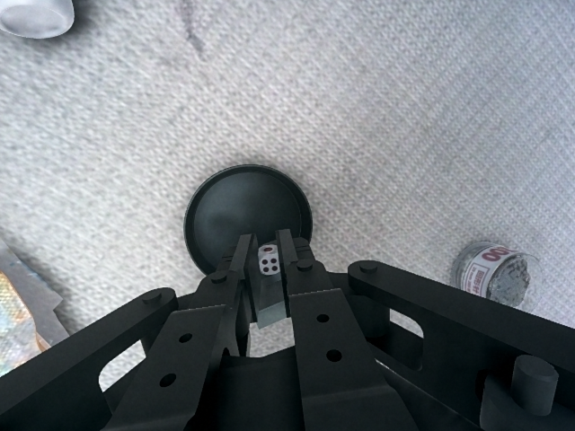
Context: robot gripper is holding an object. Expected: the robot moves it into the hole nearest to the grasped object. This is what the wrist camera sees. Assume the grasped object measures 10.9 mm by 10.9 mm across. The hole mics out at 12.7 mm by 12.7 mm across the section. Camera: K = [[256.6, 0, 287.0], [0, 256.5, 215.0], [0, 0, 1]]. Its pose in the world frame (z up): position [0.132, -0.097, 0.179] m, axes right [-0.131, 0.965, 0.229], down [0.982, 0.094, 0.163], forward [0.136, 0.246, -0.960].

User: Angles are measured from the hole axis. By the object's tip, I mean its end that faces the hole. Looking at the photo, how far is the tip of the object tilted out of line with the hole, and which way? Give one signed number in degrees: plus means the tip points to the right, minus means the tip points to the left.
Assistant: -8°

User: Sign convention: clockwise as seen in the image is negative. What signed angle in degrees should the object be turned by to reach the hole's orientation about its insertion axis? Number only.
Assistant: 13

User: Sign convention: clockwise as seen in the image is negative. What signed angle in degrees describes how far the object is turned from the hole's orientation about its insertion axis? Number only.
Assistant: -13

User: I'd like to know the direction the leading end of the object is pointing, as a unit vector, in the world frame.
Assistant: [0.95, 0.28, -0.16]

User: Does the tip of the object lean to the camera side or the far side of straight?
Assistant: It leans to the camera side, by 9°.

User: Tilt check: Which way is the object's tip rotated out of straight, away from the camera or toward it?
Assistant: The tip is rotated 9° toward the camera.

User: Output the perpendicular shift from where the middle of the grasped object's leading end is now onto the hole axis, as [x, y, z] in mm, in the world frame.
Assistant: [0.0, 0.2, 0.2]

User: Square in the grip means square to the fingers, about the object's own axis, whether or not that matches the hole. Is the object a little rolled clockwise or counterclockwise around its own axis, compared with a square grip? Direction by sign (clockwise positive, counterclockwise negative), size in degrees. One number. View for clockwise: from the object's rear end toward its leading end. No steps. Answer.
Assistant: 0
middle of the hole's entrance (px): (272, 273)
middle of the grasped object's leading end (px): (271, 269)
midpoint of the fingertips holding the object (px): (268, 257)
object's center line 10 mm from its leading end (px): (268, 251)
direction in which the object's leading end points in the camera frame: [0.11, 0.93, 0.35]
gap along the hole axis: 3.0 mm
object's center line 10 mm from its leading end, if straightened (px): (266, 253)
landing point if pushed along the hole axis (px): (272, 273)
